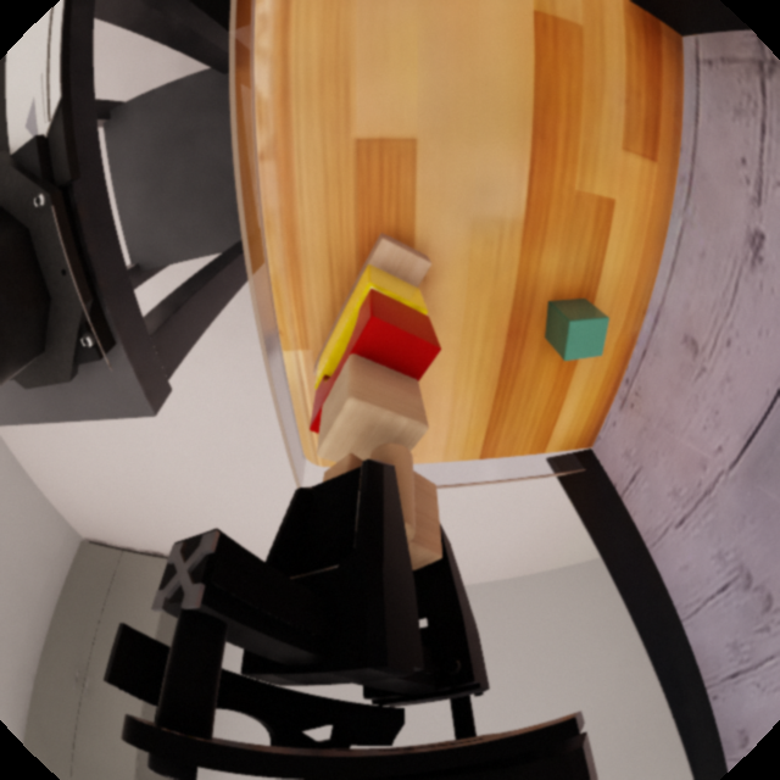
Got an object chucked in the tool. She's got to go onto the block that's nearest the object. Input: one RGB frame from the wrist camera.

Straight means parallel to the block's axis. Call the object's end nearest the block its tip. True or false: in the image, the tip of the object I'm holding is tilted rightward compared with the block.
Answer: True
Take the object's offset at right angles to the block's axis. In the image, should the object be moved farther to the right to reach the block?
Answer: No
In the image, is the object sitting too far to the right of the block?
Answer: Yes
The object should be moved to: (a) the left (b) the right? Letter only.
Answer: a
